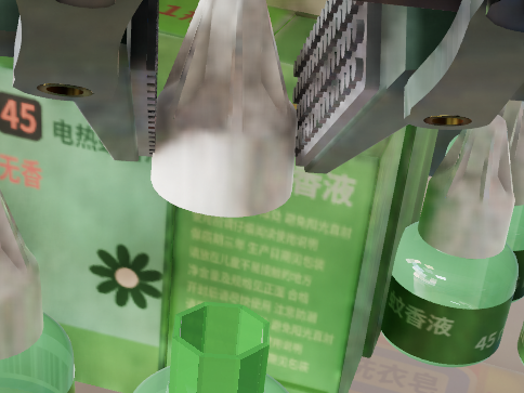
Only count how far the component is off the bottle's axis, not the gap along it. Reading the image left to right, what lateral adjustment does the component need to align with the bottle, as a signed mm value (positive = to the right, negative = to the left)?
+2.5 mm
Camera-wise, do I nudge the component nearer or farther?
nearer
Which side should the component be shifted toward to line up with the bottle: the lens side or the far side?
the lens side
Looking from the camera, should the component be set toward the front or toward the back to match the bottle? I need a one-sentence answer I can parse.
It should be set toward the front.
